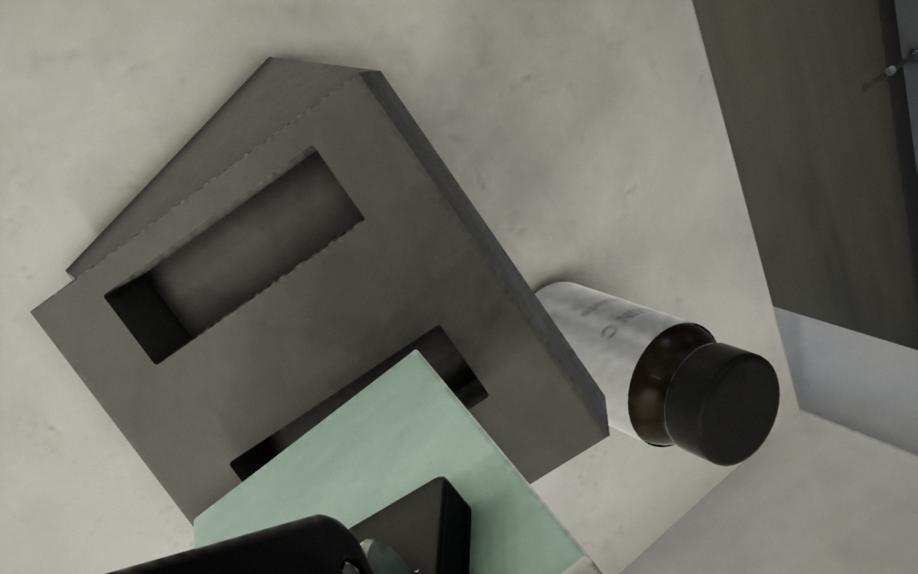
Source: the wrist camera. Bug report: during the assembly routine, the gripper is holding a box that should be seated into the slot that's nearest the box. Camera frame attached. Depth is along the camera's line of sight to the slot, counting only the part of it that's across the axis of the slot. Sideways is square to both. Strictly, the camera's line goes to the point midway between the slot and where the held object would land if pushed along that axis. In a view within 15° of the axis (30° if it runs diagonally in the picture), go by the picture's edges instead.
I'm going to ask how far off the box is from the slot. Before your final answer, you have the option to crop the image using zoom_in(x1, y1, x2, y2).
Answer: zoom_in(70, 104, 540, 574)
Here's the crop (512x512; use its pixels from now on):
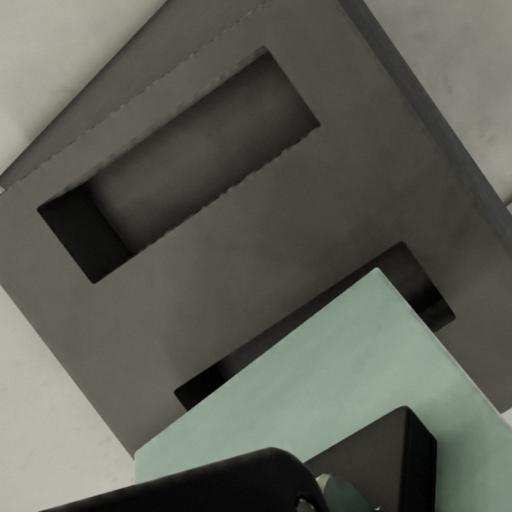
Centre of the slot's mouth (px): (312, 355)
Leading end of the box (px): (284, 392)
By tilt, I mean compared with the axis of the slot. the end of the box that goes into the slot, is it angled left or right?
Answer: left
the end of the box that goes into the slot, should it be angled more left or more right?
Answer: right
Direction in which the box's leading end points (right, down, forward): [-0.22, -0.17, 0.96]
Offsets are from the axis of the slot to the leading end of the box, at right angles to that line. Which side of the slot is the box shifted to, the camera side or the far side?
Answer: The far side, 2.6 mm.
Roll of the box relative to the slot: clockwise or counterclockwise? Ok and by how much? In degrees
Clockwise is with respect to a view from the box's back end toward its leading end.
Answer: 1° counterclockwise
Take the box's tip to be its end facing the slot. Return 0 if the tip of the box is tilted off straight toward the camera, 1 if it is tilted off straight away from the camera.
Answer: 1
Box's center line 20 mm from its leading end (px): (295, 424)
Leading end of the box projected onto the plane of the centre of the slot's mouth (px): (301, 361)
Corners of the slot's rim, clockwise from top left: (172, 391), (402, 239), (457, 318), (227, 464)
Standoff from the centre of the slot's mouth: 19.4 mm
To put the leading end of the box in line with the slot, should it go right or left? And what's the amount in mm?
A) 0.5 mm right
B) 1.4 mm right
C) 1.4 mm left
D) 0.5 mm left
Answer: B
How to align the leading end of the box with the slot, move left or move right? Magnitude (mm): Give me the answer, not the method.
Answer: 1.4 mm right
